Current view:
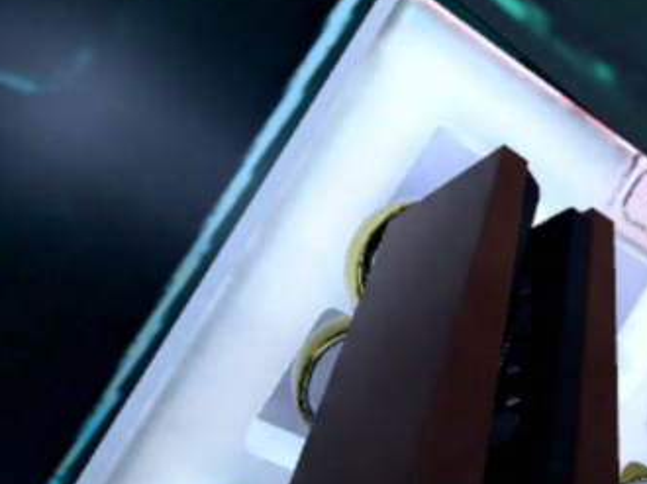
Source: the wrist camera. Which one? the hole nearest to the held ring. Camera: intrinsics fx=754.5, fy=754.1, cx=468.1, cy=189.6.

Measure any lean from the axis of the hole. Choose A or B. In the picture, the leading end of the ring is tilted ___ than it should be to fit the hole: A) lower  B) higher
A
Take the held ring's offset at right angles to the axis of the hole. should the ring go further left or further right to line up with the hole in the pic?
further right
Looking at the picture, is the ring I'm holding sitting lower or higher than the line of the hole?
lower
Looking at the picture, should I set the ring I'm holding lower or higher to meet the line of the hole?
higher
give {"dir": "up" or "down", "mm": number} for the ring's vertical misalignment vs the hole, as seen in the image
{"dir": "down", "mm": 4.9}
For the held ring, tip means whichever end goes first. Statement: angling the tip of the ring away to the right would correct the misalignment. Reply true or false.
true
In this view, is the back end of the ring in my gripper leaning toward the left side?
No
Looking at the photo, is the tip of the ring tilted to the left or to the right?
To the left.
